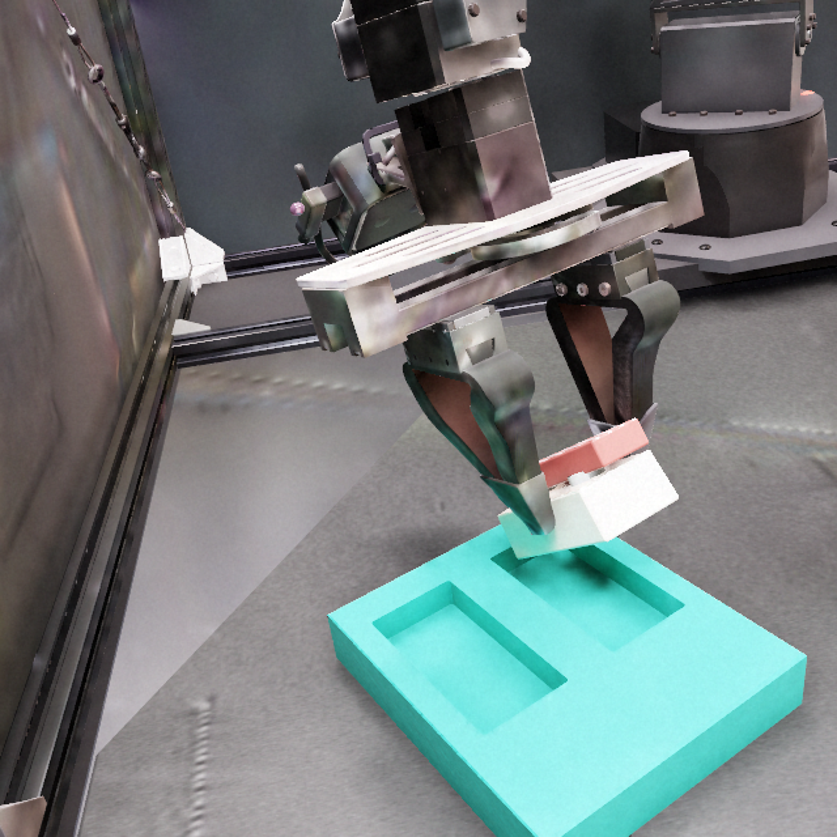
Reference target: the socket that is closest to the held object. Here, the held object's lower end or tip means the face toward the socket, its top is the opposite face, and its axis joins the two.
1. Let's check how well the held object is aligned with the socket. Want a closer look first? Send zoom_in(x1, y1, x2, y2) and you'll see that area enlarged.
zoom_in(330, 407, 760, 837)
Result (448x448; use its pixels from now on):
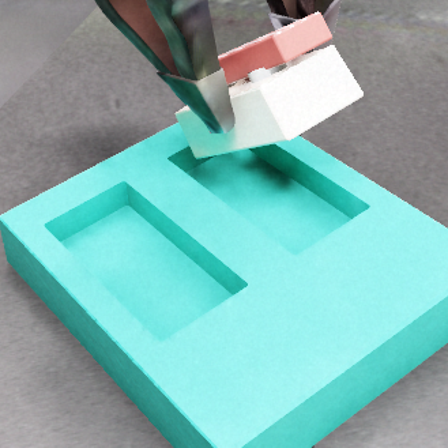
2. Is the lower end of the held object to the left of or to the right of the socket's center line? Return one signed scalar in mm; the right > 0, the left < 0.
5.2
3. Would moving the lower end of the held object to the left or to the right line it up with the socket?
left
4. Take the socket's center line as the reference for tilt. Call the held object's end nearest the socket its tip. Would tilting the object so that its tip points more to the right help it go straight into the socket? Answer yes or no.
no
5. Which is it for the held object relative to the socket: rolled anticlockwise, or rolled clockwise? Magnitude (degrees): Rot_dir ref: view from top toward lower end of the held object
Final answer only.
2 deg clockwise
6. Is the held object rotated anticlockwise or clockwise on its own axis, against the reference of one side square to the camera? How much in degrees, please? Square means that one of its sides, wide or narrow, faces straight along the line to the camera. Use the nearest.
30 deg anticlockwise
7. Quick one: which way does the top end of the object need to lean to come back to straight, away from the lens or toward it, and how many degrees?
Toward the lens, 30°
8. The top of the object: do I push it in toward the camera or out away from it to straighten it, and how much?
In toward the camera, 30 degrees
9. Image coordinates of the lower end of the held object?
(275, 132)
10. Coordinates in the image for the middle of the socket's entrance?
(263, 181)
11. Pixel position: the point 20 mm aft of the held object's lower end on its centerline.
(250, 83)
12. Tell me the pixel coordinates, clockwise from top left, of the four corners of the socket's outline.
(165, 158), (237, 119), (371, 206), (295, 256)
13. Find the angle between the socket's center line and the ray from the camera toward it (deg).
50
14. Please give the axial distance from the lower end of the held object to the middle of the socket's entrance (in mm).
22.9
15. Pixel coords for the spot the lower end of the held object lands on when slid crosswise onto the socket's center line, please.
(261, 132)
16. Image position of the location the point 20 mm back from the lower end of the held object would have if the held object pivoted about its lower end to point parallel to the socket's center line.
(273, 87)
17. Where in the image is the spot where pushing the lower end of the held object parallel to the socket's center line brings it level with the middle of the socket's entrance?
(277, 180)
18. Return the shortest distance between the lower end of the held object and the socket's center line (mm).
5.2
